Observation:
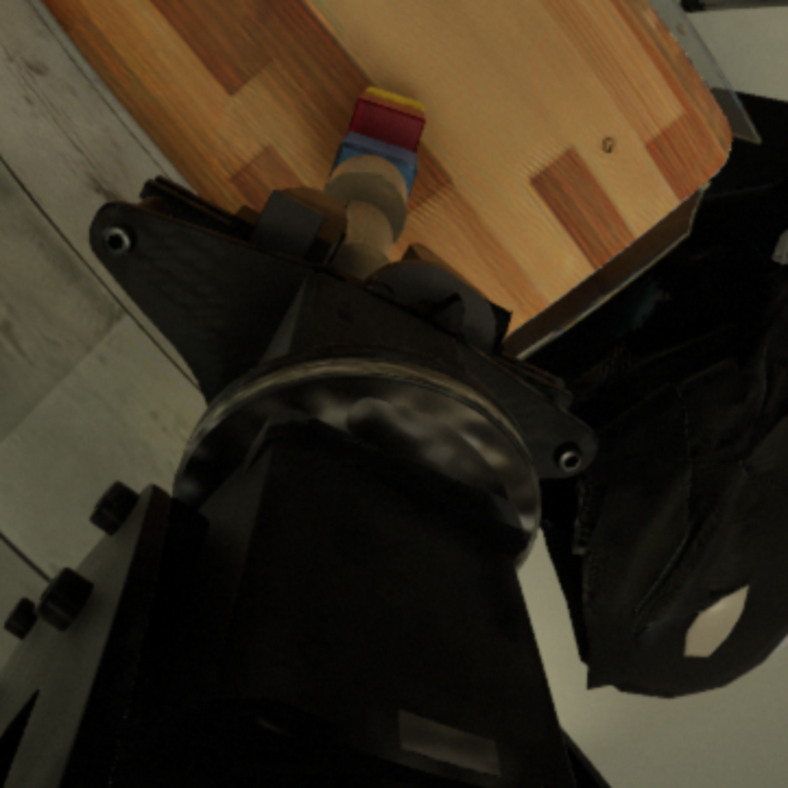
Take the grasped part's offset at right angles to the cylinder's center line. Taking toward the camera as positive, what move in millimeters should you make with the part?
7 mm
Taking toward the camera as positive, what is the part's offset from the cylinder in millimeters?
-7 mm
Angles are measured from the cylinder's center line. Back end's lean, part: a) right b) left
a
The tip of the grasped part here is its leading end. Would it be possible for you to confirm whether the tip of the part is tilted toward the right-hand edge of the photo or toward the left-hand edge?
It is tilted toward the left-hand edge.
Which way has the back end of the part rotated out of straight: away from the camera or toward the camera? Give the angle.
Toward the camera, 6.2°
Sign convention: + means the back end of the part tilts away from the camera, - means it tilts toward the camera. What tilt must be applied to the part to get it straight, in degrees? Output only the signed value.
+6.2
